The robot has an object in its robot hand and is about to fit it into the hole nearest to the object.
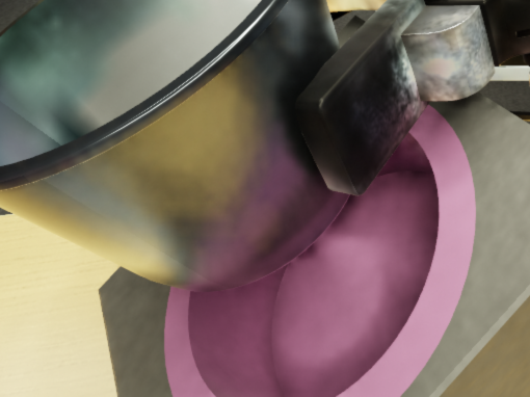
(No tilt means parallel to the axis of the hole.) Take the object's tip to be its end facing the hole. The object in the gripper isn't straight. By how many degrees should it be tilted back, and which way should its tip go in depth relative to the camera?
4°, tip toward the camera

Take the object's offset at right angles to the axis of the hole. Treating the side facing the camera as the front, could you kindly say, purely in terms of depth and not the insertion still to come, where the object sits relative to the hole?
Behind it
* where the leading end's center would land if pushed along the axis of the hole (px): (283, 204)
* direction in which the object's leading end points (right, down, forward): [0.38, 0.70, 0.60]
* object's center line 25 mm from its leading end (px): (197, 114)

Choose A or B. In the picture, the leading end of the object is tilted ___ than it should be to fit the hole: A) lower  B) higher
A

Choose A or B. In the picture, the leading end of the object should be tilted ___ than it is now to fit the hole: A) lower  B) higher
B
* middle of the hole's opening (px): (301, 244)
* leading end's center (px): (255, 185)
